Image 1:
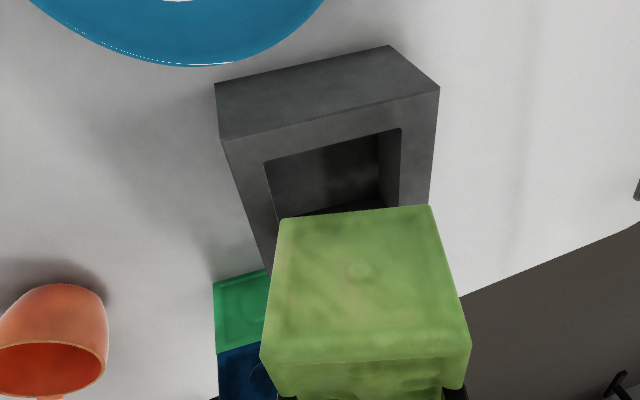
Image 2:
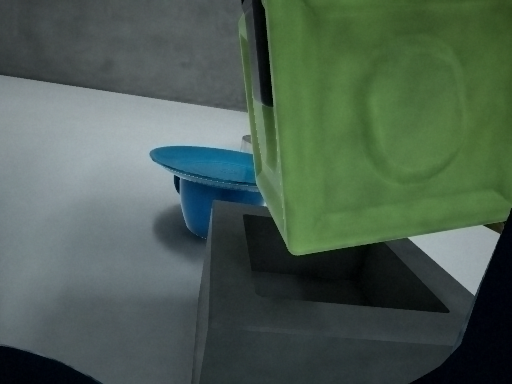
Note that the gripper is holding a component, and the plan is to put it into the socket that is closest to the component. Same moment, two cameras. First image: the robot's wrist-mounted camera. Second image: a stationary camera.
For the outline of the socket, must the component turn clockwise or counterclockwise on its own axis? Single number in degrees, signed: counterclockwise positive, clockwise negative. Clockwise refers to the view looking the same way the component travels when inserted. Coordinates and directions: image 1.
-2
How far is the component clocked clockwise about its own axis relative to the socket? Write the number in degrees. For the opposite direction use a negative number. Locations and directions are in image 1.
-2
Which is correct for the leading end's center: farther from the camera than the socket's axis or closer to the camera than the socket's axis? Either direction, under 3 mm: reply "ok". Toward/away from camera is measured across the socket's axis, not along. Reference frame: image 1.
Farther
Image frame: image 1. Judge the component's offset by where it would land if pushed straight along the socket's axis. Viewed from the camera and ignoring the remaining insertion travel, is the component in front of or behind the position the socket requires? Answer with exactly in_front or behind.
behind
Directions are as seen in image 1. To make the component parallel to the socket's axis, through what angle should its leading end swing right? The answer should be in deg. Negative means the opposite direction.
-15
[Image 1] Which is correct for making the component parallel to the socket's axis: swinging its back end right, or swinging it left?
Right
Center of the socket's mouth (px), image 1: [339, 197]
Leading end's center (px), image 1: [359, 257]
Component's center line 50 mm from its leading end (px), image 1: [368, 384]
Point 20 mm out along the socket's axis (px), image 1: [353, 229]
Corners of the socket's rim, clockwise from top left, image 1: [261, 161], [401, 126], [398, 225], [287, 256]
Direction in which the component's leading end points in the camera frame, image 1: [0.03, -0.66, 0.75]
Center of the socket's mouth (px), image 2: [328, 254]
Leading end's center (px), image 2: [361, 199]
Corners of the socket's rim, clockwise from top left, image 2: [241, 213], [371, 229], [454, 314], [255, 296]
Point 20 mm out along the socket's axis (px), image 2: [343, 199]
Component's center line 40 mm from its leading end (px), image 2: [360, 50]
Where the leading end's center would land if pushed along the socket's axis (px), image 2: [340, 273]
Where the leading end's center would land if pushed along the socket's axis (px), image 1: [341, 217]
